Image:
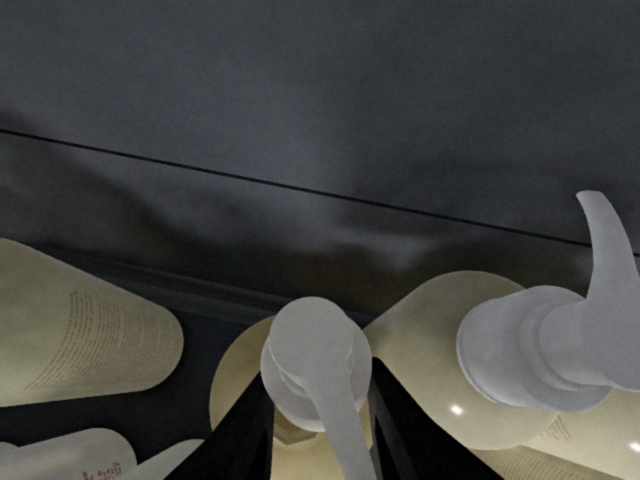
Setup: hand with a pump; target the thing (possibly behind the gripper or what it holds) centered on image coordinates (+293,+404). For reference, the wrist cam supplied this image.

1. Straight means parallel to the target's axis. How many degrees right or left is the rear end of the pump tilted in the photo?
5° left.

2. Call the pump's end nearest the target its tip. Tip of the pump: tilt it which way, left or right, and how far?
5° to the left

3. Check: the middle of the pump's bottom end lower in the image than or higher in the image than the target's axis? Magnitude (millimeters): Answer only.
Higher, 9 mm

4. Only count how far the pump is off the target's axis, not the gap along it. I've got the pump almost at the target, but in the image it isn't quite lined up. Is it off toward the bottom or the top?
top

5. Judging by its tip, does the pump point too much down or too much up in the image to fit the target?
down

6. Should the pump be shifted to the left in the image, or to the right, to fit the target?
It should be shifted to the left.

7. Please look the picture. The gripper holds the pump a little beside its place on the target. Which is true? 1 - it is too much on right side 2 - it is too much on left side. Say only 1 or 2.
1

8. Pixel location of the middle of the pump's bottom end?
(319, 377)

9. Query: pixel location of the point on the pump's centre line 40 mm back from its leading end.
(310, 334)

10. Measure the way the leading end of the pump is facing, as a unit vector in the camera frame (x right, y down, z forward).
[0.05, 0.53, 0.85]

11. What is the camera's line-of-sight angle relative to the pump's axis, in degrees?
13°

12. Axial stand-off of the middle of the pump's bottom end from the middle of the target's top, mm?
Hard to tell when looking along the axis: probably 3 to 18 mm. A look from the side would help.

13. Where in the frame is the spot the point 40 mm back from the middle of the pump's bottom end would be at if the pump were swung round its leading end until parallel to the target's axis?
(325, 379)

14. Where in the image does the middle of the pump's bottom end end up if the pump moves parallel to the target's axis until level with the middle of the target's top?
(318, 376)

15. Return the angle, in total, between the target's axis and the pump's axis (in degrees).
14°
